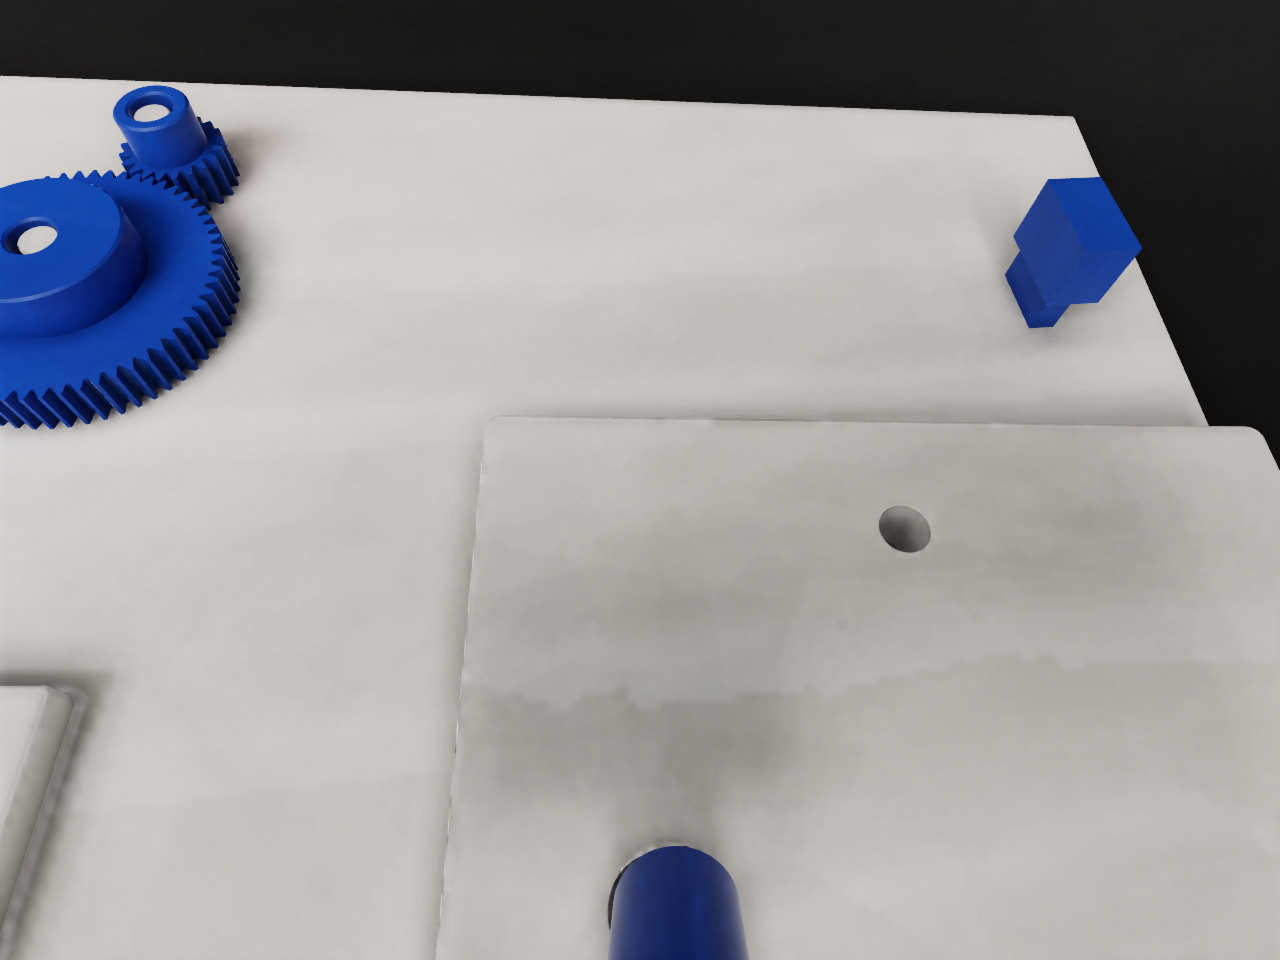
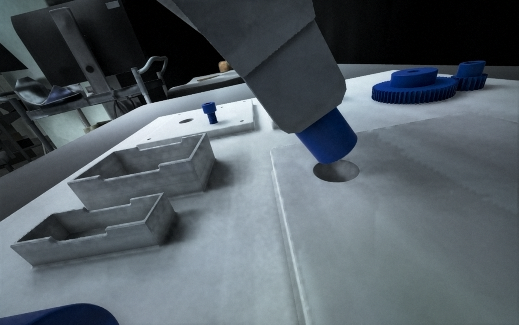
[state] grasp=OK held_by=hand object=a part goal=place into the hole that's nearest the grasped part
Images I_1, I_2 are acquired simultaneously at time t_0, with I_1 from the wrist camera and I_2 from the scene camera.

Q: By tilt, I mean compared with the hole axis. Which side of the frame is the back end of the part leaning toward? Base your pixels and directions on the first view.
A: Left

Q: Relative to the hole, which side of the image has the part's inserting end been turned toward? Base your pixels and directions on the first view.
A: Right

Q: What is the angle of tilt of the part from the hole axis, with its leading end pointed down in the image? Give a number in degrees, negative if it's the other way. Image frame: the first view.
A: -31.3

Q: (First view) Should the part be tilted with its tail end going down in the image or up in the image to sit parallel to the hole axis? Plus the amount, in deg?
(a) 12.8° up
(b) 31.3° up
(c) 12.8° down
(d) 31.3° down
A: b
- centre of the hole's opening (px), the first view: (669, 911)
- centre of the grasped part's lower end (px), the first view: (676, 906)
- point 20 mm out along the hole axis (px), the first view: (684, 907)
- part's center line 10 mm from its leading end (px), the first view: (678, 955)
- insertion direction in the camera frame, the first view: [-0.05, 0.49, 0.87]
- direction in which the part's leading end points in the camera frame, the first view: [0.03, -0.03, 1.00]
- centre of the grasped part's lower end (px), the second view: (336, 148)
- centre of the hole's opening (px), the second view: (335, 169)
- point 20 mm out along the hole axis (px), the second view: (335, 120)
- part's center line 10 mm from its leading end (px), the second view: (321, 129)
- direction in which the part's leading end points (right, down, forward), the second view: [0.67, 0.68, 0.30]
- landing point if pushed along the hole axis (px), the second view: (336, 169)
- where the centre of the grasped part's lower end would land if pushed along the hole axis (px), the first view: (670, 907)
